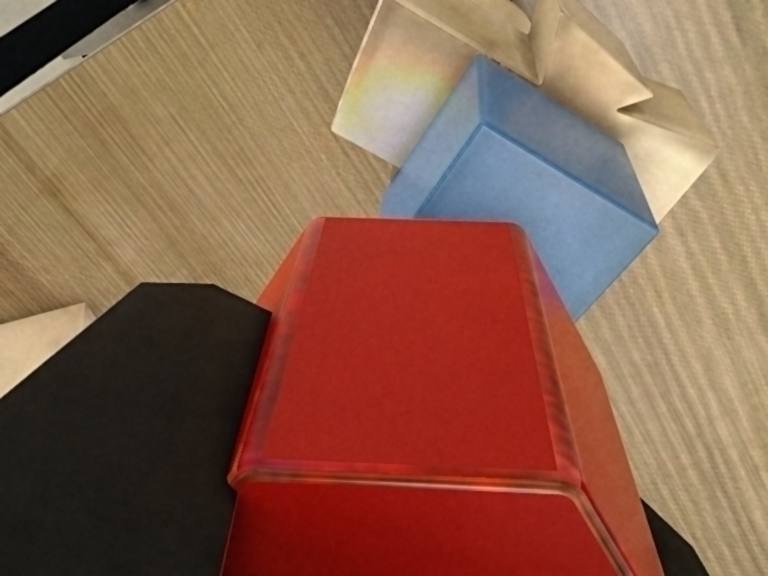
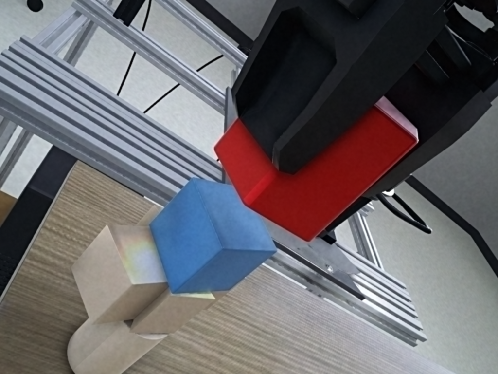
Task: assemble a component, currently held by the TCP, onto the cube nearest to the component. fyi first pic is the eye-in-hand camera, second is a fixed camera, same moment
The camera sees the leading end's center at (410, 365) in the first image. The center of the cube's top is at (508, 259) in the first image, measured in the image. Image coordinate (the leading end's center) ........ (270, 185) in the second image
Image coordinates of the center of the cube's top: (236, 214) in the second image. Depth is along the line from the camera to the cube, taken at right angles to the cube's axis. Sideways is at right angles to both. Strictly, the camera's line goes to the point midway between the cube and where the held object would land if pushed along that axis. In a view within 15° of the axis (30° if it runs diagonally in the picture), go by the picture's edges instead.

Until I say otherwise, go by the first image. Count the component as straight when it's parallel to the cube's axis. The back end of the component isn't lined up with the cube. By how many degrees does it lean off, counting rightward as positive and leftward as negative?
+2°
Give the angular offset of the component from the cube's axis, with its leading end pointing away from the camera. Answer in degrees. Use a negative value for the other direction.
4
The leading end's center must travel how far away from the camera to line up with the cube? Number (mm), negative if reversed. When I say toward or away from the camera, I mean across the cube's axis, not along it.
-0.4
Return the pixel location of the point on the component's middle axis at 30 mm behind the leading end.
(403, 561)
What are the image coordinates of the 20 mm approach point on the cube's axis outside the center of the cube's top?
(515, 344)
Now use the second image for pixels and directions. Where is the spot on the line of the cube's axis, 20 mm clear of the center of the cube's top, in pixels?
(273, 180)
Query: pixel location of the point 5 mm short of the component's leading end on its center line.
(281, 175)
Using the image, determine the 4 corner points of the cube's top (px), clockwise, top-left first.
(191, 175), (247, 187), (279, 251), (222, 249)
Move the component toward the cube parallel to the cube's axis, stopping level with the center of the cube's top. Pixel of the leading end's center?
(223, 229)
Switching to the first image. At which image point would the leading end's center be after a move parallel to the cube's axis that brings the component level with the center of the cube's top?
(419, 262)
